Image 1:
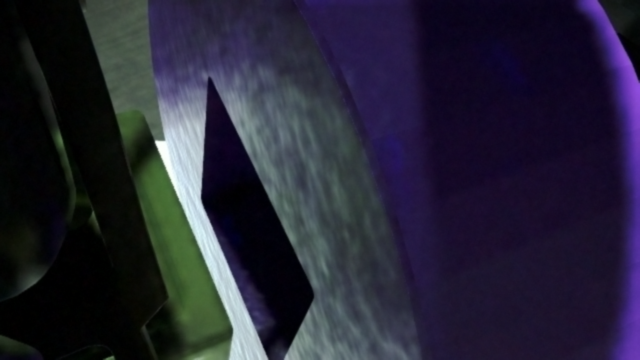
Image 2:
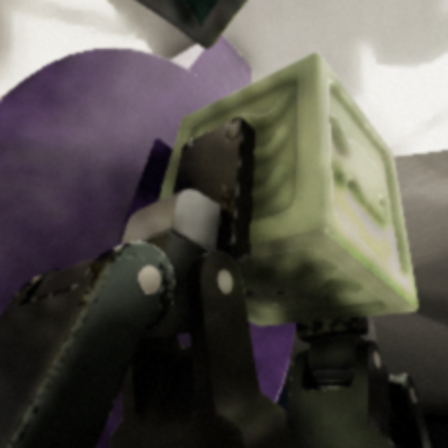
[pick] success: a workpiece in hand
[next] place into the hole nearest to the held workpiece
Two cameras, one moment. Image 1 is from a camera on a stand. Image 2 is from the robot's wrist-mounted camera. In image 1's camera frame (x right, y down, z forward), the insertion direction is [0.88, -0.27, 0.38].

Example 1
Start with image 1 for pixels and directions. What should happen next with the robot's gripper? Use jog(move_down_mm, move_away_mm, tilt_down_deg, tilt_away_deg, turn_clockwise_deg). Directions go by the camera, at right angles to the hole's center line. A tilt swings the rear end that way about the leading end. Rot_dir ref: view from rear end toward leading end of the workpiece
jog(-2.7, -1.6, -1, -1, 2)
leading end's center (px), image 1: (186, 268)
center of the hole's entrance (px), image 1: (244, 236)
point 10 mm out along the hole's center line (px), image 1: (203, 250)
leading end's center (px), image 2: (218, 221)
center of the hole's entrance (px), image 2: (190, 238)
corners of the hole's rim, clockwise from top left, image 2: (156, 136), (246, 207), (225, 343), (99, 287)
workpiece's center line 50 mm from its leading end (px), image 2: (355, 182)
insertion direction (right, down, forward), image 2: [-0.80, 0.31, 0.52]
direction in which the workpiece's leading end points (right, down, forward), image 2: [-0.80, 0.32, 0.51]
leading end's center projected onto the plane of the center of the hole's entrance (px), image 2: (188, 229)
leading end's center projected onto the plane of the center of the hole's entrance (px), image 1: (246, 248)
